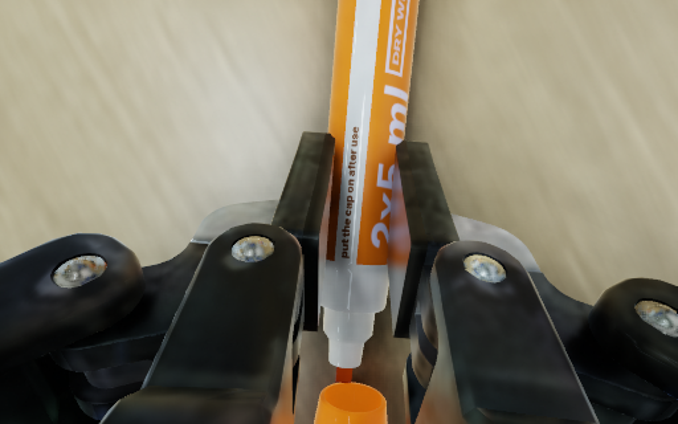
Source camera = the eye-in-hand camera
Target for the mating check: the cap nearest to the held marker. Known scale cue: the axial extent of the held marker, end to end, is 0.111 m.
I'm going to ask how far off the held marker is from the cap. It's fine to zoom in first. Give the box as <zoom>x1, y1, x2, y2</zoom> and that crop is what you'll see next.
<zoom>210, 194, 440, 424</zoom>
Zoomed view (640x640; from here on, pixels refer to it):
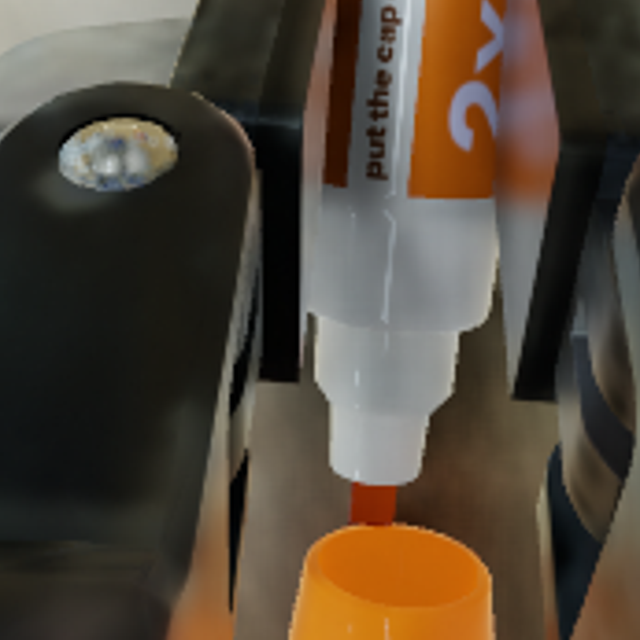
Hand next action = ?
Move the held marker 2.7 mm to the right and 1.9 mm toward the viewer. Then push it straight in.
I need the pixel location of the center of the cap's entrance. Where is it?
(398, 565)
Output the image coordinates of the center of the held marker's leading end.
(367, 534)
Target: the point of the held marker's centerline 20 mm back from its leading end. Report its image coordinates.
(390, 294)
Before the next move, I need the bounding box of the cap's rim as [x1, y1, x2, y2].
[319, 527, 478, 607]
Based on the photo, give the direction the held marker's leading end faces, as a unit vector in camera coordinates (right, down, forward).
[-0.09, 1.00, 0.02]
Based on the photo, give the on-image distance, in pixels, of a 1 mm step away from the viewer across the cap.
6.1
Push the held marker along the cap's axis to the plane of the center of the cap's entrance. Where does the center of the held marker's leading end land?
(366, 549)
